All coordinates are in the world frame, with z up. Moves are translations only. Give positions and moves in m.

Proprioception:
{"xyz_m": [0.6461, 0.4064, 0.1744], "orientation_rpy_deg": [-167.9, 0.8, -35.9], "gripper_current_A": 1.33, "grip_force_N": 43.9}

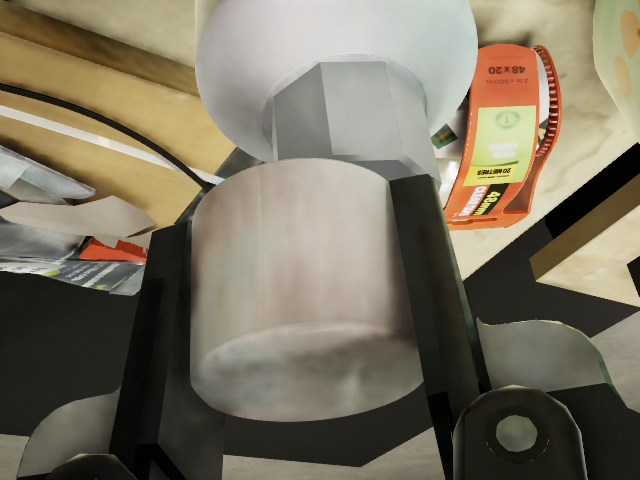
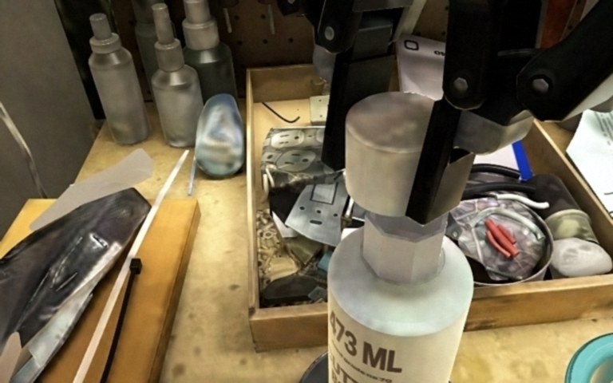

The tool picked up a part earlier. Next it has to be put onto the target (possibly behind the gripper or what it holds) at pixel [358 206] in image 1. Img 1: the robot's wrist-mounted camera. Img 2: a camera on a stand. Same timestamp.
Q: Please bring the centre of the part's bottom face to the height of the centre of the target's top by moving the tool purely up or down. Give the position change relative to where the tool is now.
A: [0.0000, 0.0000, -0.0041]
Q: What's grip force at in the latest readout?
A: 43.9 N
